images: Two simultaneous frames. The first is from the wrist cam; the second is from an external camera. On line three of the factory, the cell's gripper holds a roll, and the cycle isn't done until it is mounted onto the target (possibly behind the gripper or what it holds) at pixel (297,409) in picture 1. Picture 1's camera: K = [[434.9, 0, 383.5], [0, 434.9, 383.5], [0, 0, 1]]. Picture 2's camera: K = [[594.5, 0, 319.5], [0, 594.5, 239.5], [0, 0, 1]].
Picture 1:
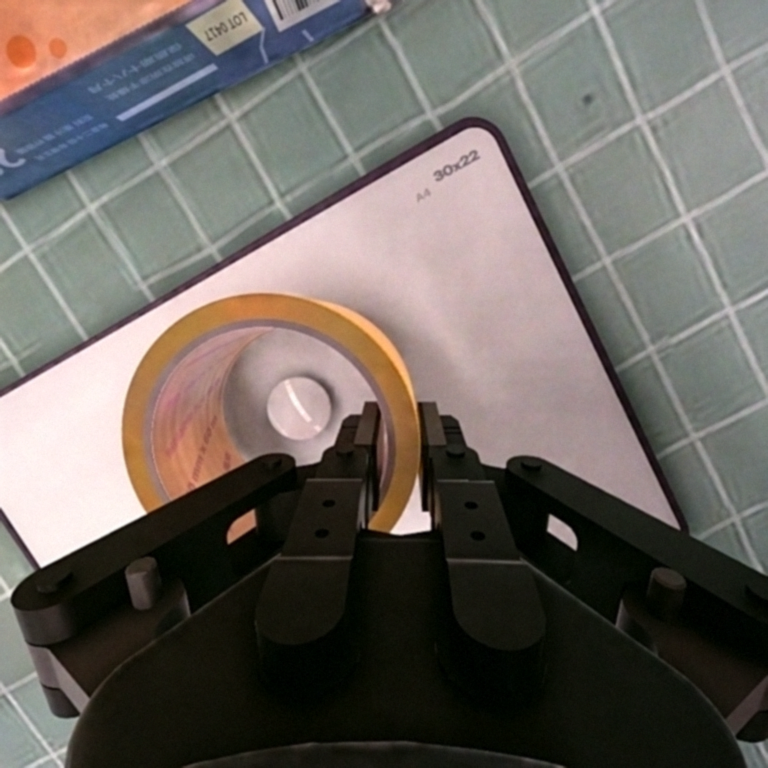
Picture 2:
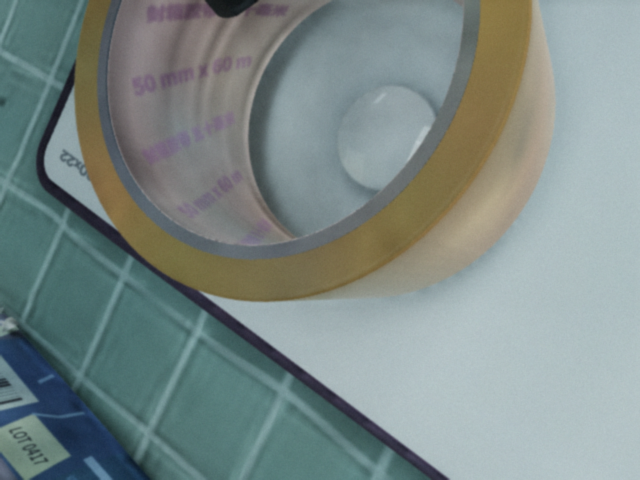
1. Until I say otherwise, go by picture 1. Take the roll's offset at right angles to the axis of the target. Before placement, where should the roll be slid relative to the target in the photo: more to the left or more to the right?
It should be slid more to the left.
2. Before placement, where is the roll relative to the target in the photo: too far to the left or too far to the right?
It's too far to the right.
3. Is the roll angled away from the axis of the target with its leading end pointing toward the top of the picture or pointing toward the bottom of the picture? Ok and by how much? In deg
1° up
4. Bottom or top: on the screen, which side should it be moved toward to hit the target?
bottom
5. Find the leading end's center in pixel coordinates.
(306, 409)
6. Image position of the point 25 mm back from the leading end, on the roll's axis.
(292, 423)
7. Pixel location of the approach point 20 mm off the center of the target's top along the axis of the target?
(285, 420)
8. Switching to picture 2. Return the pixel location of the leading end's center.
(366, 121)
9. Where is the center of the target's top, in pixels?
(381, 135)
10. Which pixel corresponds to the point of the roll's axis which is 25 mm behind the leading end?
(328, 93)
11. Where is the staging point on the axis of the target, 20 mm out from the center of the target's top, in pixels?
(353, 116)
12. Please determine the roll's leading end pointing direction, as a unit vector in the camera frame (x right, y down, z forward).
[0.42, 0.08, 0.90]
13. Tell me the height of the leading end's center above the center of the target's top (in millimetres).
3
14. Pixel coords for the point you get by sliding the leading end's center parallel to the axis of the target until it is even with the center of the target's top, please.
(370, 123)
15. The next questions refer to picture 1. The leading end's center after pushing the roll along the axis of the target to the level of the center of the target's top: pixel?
(307, 408)
